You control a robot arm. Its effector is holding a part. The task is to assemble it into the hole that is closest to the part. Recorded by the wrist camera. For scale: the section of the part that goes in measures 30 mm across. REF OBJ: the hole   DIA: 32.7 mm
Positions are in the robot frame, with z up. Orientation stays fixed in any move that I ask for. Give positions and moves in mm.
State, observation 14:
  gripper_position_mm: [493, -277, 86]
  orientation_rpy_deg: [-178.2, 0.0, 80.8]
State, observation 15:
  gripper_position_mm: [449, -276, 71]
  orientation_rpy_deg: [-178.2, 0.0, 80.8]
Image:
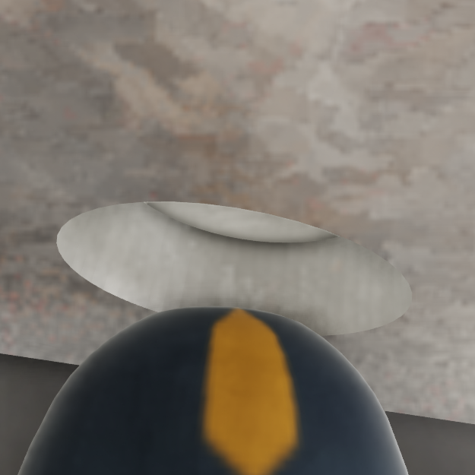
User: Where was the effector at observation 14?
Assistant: [493, -277, 86]
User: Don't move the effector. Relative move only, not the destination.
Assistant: [0, 0, 0]
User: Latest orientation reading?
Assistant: [-178.2, 0.0, 80.8]
